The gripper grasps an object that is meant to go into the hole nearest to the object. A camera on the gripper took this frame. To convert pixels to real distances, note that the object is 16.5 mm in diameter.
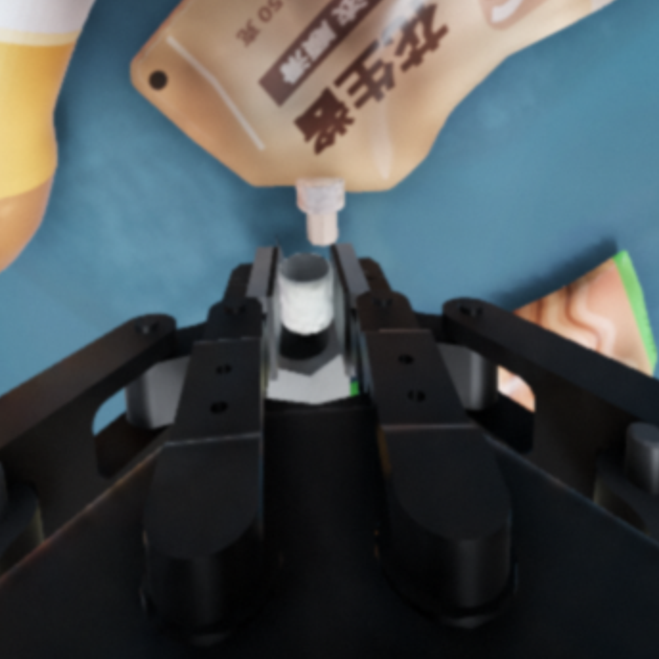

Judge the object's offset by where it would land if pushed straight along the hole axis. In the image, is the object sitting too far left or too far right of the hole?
Right
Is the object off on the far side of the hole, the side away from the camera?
No
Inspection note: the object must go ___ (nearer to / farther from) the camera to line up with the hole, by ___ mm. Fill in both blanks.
Farther from, 2 mm
